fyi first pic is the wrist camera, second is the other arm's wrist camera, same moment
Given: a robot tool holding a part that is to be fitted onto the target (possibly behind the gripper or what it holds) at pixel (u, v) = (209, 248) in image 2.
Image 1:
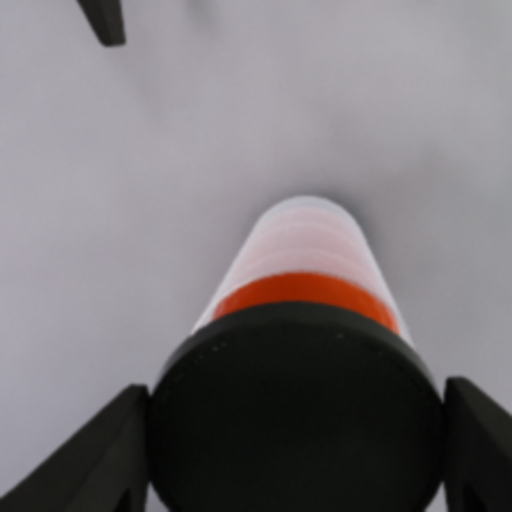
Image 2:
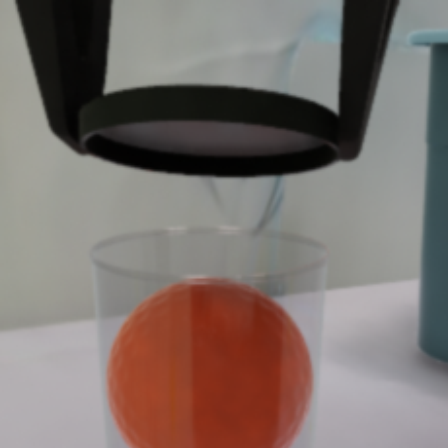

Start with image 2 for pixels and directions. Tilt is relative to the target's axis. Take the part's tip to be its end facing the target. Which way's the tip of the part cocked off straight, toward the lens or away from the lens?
Toward

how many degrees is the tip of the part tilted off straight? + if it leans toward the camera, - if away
+16.1°

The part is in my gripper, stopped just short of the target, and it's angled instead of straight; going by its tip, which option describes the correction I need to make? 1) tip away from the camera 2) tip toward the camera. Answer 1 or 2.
1

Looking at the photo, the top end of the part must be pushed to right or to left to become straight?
left

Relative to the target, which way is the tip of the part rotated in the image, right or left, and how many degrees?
Left, 2.0 degrees

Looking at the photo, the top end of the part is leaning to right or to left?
right
